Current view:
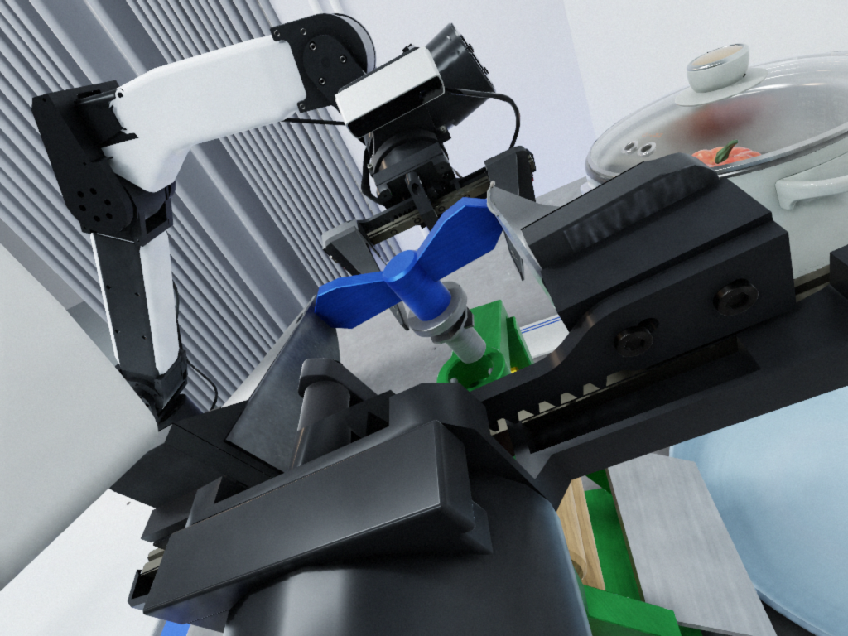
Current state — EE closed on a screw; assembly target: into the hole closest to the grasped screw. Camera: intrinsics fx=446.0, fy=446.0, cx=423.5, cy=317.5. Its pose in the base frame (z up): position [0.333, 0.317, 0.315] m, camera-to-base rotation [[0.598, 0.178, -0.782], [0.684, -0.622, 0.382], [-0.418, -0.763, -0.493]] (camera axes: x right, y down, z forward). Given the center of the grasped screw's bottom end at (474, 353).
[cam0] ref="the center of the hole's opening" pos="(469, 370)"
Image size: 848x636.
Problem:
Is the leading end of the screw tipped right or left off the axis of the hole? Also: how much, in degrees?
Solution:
Right, 11°

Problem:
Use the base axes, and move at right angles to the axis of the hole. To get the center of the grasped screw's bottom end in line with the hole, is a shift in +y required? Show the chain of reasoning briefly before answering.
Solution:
Move right ≈ -5.2 mm, along [0.49, 0.87, 0.00]
Move away from the camera ≈ -1.3 mm, along [-0.87, 0.49, 0.00]
y: -5.2 × 0.87 + -1.3 × 0.49 = -5.2 mm
Final answer: No

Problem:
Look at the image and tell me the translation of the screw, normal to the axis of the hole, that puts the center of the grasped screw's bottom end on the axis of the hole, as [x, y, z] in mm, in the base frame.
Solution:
[-1.4, -5.1, 0.0]

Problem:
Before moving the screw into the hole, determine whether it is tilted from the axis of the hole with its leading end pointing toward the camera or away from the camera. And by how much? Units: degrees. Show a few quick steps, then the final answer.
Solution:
If it were straight, the screw would be seen about 53° from end-on
It's seen about 49° from end-on
Its rear end leans 53 - 49 = 4° toward the camera, so its leading end points away from the camera
Final answer: Away, 4°

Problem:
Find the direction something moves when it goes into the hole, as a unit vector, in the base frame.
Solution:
[0.00, 0.00, -1.00]
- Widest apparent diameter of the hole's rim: 49 px
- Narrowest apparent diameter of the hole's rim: 31 px
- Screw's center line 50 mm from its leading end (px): (402, 268)
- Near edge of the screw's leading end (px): (479, 362)
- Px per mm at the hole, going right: 2.4
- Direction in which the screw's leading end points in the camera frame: [0.56, 0.62, 0.55]
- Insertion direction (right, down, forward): [0.42, 0.76, 0.49]
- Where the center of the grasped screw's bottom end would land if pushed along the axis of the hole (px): (479, 362)
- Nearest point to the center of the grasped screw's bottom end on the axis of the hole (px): (464, 360)
